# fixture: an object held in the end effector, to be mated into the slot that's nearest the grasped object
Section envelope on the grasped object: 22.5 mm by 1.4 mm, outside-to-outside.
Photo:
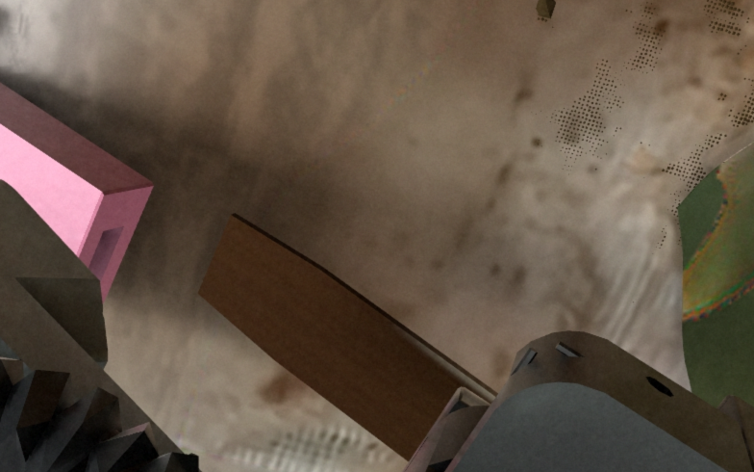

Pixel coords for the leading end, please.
[215, 254]
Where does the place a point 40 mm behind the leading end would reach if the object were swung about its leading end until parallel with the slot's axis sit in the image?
[390, 369]
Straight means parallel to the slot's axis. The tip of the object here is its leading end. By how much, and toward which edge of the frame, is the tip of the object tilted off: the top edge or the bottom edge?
3° toward the top edge
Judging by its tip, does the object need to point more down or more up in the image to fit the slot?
down
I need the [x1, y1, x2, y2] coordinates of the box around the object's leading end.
[197, 212, 235, 293]
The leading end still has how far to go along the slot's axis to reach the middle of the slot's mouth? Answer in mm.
19.6 mm
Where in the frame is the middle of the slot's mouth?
[88, 288]
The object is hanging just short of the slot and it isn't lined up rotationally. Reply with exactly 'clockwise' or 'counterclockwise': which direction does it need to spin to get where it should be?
clockwise
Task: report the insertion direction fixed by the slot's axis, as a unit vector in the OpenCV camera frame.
[-0.82, -0.53, 0.21]
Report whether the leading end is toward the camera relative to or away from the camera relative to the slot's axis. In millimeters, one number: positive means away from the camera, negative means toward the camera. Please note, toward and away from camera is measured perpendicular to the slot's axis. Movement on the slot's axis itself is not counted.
-5.7
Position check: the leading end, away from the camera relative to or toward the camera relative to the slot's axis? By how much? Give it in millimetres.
Toward, 5.7 mm
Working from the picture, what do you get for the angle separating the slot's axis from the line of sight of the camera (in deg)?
65 deg
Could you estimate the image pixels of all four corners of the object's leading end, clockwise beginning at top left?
[230, 214], [235, 212], [201, 291], [197, 293]
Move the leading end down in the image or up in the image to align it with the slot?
Down
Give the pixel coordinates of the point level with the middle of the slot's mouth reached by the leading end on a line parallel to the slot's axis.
[135, 200]
